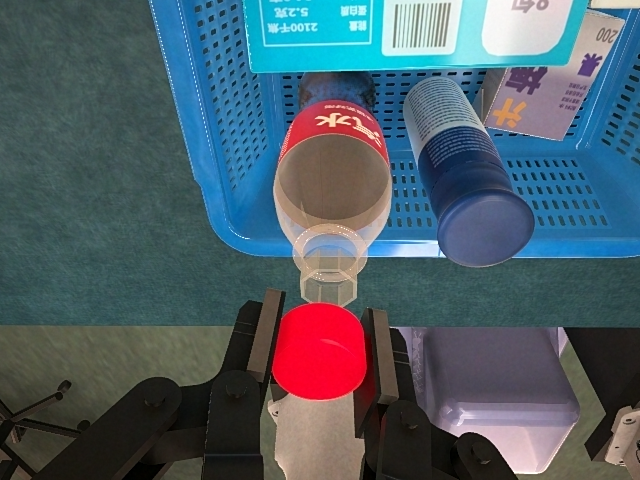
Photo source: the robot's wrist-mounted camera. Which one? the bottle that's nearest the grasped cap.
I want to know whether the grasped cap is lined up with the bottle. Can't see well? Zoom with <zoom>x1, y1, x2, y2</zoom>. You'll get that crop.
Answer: <zoom>190, 160, 440, 410</zoom>
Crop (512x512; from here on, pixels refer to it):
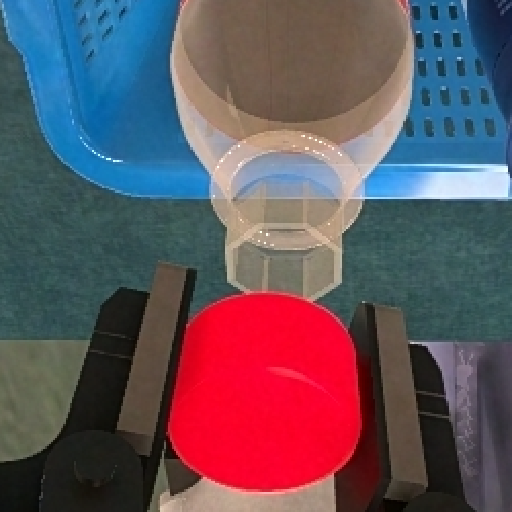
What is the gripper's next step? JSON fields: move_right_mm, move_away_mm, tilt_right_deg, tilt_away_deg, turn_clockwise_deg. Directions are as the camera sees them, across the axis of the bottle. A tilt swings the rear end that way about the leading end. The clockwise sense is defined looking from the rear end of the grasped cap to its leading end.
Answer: {"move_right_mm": 2.4, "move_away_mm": 6.8, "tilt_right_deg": -1, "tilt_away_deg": 6, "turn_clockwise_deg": 0}
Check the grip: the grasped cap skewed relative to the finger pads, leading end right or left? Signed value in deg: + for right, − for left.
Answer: -1
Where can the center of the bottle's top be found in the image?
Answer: (284, 265)
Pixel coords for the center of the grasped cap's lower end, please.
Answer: (266, 354)
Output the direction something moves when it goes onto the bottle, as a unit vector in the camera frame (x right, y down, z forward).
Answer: [0.05, -0.63, 0.78]
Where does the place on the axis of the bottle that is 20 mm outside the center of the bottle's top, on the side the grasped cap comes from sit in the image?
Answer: (280, 347)
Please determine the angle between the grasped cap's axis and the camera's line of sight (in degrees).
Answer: 45
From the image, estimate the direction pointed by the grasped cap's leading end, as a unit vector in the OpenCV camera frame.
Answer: [0.02, -0.54, 0.84]
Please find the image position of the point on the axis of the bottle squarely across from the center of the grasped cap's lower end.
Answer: (279, 381)
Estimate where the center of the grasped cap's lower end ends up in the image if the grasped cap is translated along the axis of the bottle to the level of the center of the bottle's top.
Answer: (272, 240)
